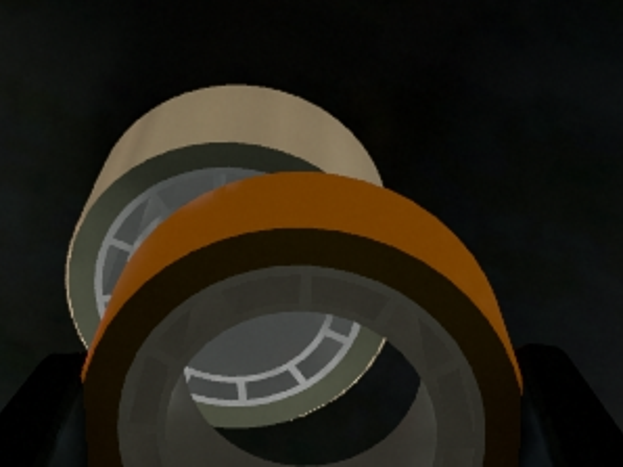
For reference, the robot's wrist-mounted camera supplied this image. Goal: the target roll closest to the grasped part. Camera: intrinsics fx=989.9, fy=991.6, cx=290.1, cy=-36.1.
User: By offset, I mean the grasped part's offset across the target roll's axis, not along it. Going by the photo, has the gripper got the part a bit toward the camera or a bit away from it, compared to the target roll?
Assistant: A bit toward the camera, 6 mm.

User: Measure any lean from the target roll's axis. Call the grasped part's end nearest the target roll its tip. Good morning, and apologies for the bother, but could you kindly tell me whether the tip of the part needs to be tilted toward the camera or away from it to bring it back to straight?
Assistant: Toward

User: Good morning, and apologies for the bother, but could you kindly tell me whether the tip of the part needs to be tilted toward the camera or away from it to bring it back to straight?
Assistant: Toward

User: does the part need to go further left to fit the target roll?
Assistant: yes
